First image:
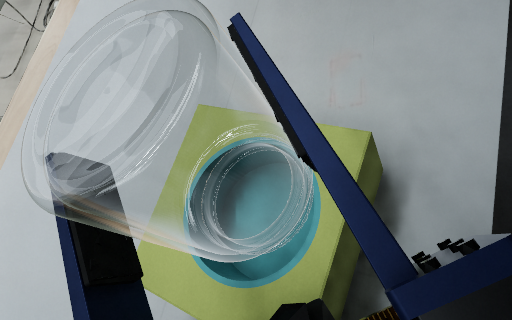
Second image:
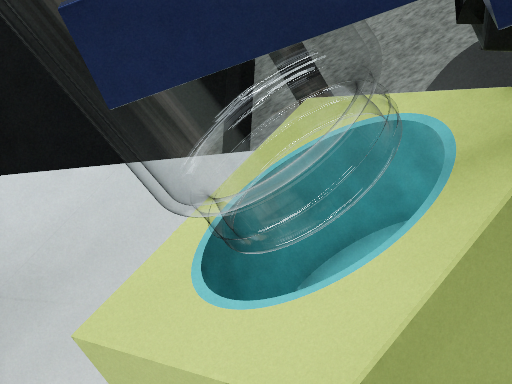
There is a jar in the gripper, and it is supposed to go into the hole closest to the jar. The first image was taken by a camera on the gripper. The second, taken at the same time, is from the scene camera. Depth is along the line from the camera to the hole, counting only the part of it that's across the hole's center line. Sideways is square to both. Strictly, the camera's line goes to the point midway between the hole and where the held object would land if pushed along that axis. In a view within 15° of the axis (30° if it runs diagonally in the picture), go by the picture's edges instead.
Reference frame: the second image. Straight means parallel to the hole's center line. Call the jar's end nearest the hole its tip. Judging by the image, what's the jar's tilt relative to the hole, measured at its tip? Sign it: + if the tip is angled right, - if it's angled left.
5°

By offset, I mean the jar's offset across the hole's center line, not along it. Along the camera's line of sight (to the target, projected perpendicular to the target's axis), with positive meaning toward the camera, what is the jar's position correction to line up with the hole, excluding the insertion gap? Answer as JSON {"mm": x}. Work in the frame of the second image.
{"mm": 9.8}

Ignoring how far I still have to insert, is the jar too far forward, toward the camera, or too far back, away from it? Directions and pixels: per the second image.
It's too far back.

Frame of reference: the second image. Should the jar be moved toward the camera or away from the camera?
toward the camera
